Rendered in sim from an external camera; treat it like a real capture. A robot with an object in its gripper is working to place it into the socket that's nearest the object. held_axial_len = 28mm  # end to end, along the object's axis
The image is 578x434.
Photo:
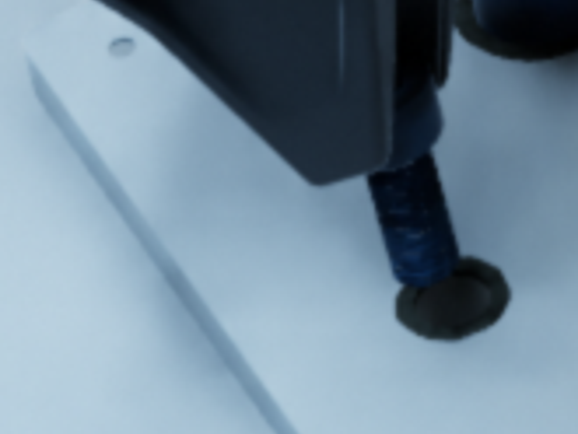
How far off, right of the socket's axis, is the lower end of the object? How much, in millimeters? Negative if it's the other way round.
-2.0
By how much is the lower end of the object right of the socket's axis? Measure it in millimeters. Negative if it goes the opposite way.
-2.0
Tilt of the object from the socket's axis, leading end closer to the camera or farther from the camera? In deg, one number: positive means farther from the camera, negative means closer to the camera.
-7
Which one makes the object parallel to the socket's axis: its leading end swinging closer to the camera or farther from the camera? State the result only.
Farther
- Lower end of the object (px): [427, 266]
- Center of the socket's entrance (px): [452, 298]
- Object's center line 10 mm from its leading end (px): [409, 200]
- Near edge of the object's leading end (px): [432, 288]
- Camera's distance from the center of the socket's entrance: 73.0 cm
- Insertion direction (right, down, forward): [0.16, 0.70, 0.70]
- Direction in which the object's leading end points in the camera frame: [0.21, 0.76, 0.61]
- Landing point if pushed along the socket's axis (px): [435, 302]
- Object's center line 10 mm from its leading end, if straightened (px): [413, 206]
